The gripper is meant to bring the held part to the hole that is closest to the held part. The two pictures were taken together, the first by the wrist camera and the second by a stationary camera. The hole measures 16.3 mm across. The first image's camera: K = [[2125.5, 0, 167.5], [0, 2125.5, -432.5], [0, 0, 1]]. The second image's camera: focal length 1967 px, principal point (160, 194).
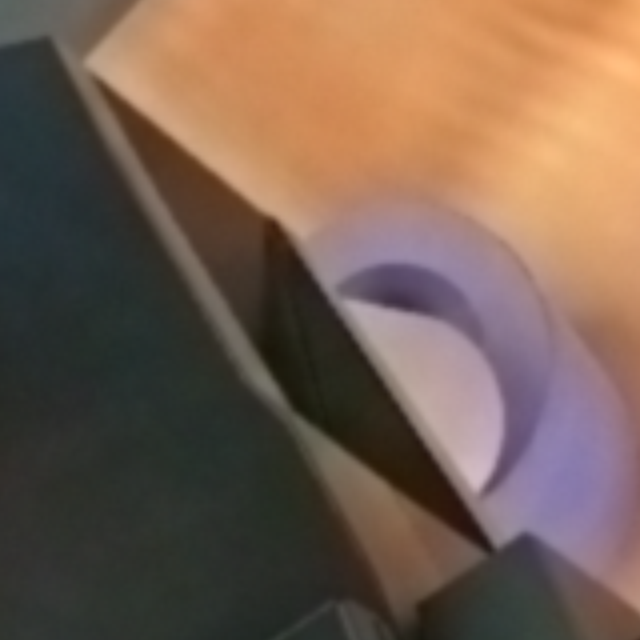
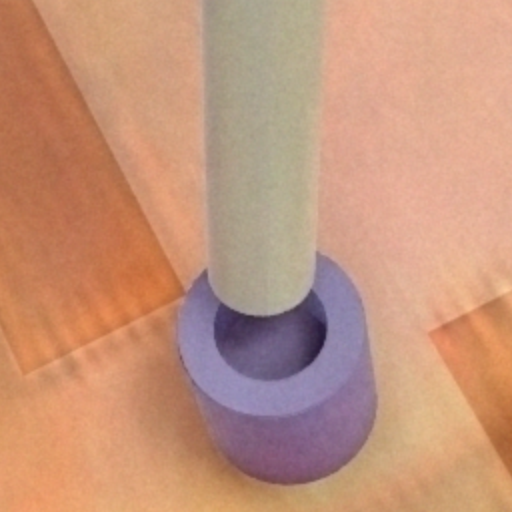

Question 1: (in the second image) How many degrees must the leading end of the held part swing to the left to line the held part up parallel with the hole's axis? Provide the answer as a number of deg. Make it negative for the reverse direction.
-9
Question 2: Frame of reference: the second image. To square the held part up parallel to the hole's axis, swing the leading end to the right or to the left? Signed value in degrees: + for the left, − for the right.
-9
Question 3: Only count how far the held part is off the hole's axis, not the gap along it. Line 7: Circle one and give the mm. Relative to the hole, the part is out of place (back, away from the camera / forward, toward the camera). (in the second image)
Back, away from the camera, 6.4 mm
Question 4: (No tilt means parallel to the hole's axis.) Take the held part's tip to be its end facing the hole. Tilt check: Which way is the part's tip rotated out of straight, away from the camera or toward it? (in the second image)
The tip is rotated 11° toward the camera.
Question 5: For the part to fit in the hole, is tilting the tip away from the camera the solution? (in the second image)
Yes
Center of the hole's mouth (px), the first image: (390, 361)
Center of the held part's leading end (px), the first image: (411, 416)
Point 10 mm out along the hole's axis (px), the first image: (352, 322)
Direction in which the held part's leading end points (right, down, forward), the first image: [0.40, 0.36, 0.84]
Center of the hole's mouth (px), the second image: (270, 326)
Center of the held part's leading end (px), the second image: (261, 273)
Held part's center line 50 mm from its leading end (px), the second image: (262, 29)
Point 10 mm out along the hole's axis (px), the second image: (262, 299)
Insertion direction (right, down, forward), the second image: [0.15, 0.43, 0.89]
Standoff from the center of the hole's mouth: 4.3 mm
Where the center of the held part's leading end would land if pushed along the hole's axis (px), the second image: (264, 285)
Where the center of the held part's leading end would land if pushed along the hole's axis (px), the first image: (426, 431)
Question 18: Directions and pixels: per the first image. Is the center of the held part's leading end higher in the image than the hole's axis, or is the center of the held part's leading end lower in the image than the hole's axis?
Lower
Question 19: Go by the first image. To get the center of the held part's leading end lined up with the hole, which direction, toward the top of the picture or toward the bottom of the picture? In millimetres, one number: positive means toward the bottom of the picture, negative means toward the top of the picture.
-5.9
